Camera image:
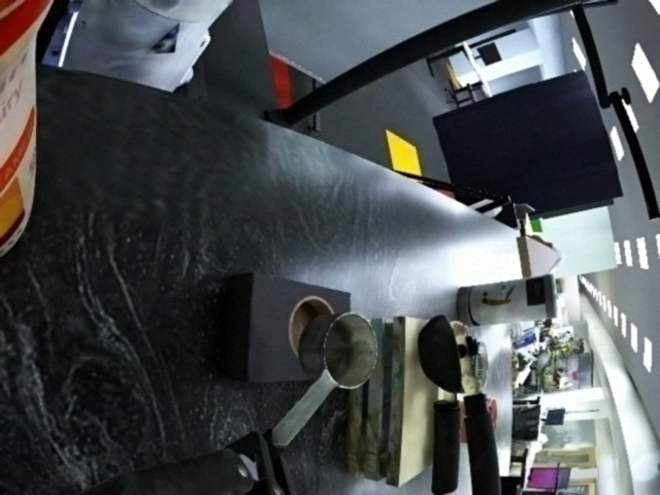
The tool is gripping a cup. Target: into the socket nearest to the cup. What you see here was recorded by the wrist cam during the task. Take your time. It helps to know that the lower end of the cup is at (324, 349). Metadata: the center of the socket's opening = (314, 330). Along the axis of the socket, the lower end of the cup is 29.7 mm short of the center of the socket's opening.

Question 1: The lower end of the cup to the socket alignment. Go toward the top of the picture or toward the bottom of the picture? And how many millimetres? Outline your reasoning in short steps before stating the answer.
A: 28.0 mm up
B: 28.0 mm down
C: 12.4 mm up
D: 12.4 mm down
Leading end at (324, 349), socket at (314, 330)
Gap along the axis ≈ 29.7 mm
Pushed straight in, it lands at (290, 347)
Its miss has a component of 17.8 px toward the bottom of the picture
Scale that way ≈ 1.43 px/mm
Offset = 17.8 / 1.43 = 12.4 mm
So: C
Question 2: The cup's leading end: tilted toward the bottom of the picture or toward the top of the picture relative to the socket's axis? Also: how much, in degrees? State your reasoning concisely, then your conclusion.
Leading end at (324, 349)
20 mm back along its center line: (347, 350)
If it were straight, that would be at (350, 350)
The difference has a component of 0.3 px toward the top of the picture
At about 1.77 px/mm, that's 0.3 / 1.77 = 0.2 mm
Its back end leans asin(0.2 / 20) = 1° that way, so its leading end points toward the bottom of the picture
So: down, 1°
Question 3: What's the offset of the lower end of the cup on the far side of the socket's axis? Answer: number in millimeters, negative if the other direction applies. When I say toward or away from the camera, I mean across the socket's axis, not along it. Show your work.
Leading end at (324, 349), socket at (314, 330)
Gap along the axis ≈ 29.7 mm
Pushed straight in, it lands at (290, 347)
Its miss has a component of 23.5 px nearer to the camera
Scale that way ≈ 1.04 px/mm
Offset = 23.5 / 1.04 = 22.6 mm
So: -22.6
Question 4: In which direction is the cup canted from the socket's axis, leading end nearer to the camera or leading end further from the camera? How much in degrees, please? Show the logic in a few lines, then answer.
If it were straight, the cup would be seen about 48° from end-on
It's seen about 41° from end-on
Its back end leans 48 - 41 = 7° nearer to the camera, so its leading end points further from the camera
So: further, 7°
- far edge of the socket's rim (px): (335, 331)
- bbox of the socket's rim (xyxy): [291, 299, 335, 362]
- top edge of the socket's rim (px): (315, 299)
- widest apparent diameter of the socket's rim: 63 px
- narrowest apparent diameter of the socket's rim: 44 px
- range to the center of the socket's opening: 23.3 cm
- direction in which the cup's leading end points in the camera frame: [-0.67, 0.21, 0.72]
